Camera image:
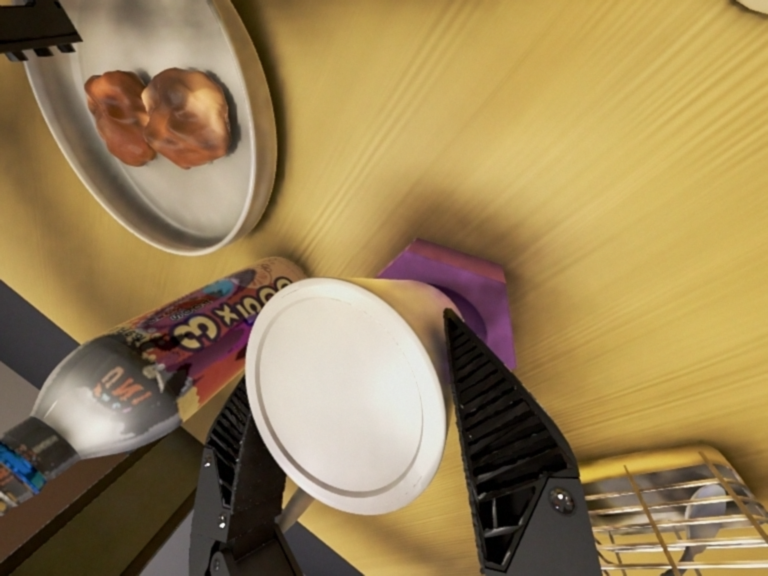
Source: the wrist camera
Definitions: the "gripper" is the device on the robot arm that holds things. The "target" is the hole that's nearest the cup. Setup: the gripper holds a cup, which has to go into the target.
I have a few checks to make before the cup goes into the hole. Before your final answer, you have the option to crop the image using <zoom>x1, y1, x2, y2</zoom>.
<zoom>290, 136, 730, 576</zoom>
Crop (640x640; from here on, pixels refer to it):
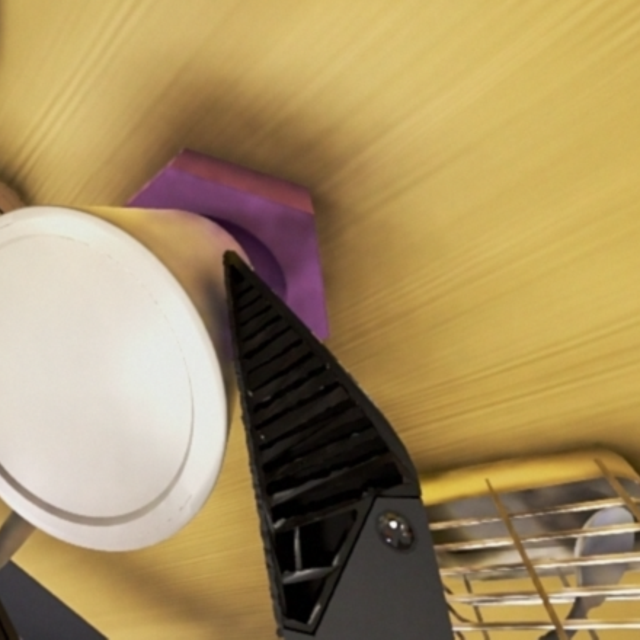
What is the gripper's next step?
Swing the cup's rear end 11 degrees right and 17 degrees away from the camera, pivoting on its leading end. Move the cup 11 mm right and 2 mm away from the camera. Then push it straight in.
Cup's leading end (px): (174, 291)
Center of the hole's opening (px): (200, 287)
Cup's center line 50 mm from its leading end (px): (128, 326)
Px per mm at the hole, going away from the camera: 1.6
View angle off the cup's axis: 24 degrees
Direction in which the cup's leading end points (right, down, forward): [0.41, -0.08, 0.91]
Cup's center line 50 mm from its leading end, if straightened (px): (142, 371)
